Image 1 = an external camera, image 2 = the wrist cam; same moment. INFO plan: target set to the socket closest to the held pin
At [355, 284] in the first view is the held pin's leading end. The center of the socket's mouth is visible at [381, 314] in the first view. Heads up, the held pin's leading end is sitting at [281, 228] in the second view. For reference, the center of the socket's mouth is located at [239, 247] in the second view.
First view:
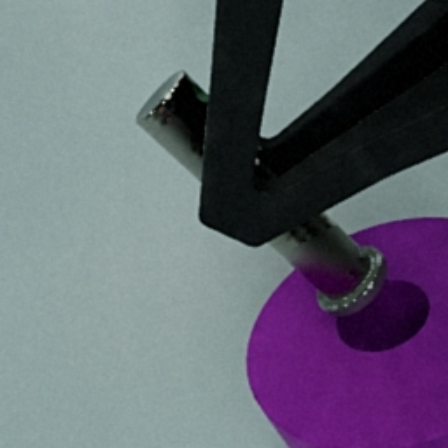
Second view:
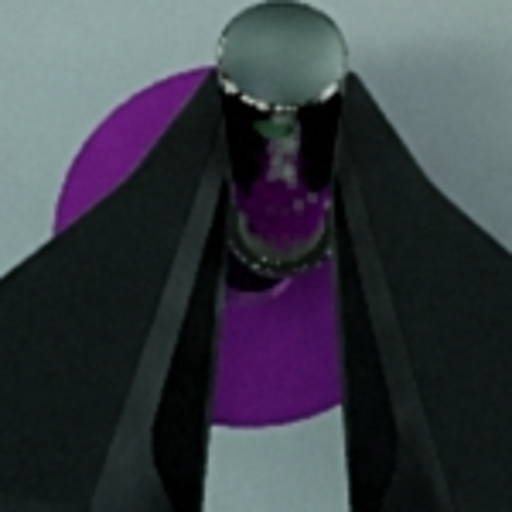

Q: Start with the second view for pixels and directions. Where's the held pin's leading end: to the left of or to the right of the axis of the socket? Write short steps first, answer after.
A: Leading end at [281, 228], socket at [239, 247]
Gap along the axis ≈ 4.8 mm
Pushed straight in, it lands at [281, 228]
Its miss has a component of 41.4 px to the right
Scale that way ≈ 5.49 px/mm
Offset = 41.4 / 5.49 = 7.5 mm
Answer: right

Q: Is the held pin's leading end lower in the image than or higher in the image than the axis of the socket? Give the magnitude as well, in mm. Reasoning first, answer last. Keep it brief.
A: Leading end at [281, 228], socket at [239, 247]
Gap along the axis ≈ 4.8 mm
Pushed straight in, it lands at [281, 228]
Its miss has a component of 19.2 px toward the top of the picture
Scale that way ≈ 5.25 px/mm
Offset = 19.2 / 5.25 = 3.7 mm
Answer: 3.7 mm higher

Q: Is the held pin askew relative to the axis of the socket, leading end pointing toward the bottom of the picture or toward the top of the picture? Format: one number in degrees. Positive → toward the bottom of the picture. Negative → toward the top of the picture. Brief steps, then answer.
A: Leading end at [281, 228]
50 mm back along its center line: [281, 110]
If it were straight, that would be at [272, 230]
The difference has a component of 121.8 px toward the top of the picture
At about 8.17 px/mm, that's 121.8 / 8.17 = 14.9 mm
Its tail end leans asin(14.9 / 50) = 17° that way, so its leading end points toward the bottom of the picture
Answer: 17
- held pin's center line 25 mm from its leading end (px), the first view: [288, 220]
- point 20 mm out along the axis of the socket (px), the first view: [352, 252]
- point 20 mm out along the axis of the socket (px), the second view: [230, 250]
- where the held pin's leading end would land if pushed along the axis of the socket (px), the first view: [362, 298]

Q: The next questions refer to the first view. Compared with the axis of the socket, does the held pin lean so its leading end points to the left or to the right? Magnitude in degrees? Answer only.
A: 17 degrees right

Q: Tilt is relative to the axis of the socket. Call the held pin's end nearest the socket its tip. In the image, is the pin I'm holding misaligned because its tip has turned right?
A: Yes
